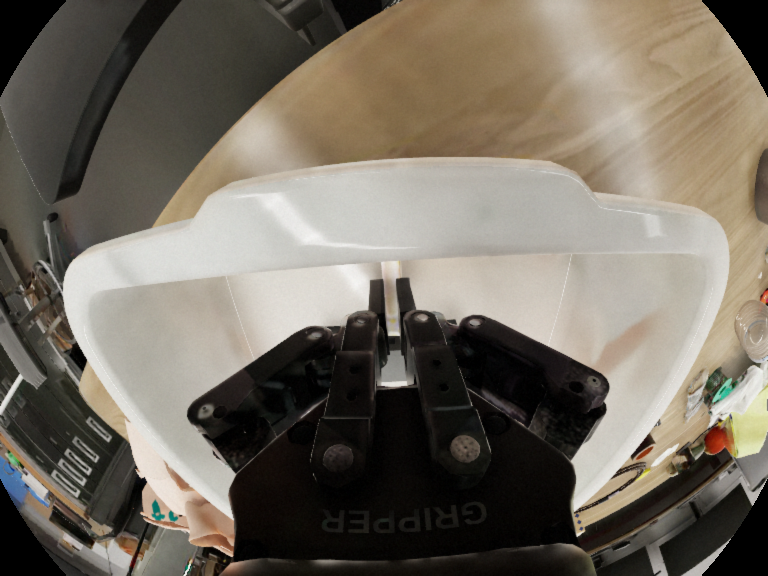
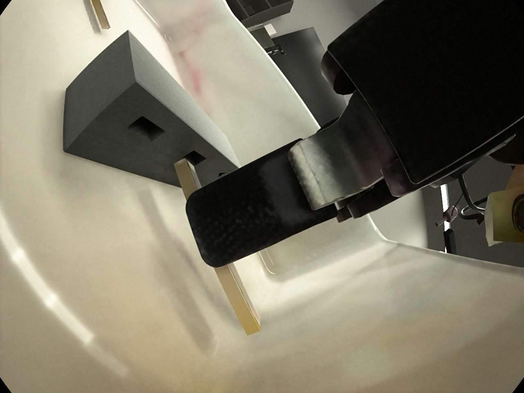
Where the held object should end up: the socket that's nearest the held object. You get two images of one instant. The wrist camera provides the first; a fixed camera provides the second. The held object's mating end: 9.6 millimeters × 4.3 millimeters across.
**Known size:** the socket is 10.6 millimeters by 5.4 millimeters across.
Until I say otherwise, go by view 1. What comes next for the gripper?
Roll the held object 11° counterclockwise, as seen from its back end. Move the held object 6.1 mm left and 1.9 mm towards the camera. Then slide it straight in.
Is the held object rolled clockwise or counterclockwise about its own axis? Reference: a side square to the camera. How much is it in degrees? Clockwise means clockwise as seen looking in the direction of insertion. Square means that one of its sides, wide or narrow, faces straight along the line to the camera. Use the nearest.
Clockwise, 13°
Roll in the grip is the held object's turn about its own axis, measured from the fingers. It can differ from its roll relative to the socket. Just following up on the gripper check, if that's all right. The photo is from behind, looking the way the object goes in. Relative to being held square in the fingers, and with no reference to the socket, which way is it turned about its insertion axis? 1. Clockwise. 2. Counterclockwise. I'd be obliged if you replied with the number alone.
1
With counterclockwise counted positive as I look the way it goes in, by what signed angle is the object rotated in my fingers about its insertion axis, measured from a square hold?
-12°
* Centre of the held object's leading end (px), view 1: [395, 334]
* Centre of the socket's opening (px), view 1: [385, 341]
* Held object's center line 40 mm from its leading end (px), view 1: [390, 267]
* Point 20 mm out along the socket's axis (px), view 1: [382, 311]
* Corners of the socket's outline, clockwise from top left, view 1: [376, 339], [395, 338], [395, 344], [375, 345]
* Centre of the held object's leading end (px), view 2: [184, 164]
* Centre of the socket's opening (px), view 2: [194, 158]
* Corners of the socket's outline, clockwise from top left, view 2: [181, 158], [194, 150], [206, 158], [195, 165]
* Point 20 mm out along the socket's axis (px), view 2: [215, 207]
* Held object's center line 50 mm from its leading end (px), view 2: [244, 307]
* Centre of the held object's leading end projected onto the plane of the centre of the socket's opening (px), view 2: [181, 156]
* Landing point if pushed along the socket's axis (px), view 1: [396, 338]
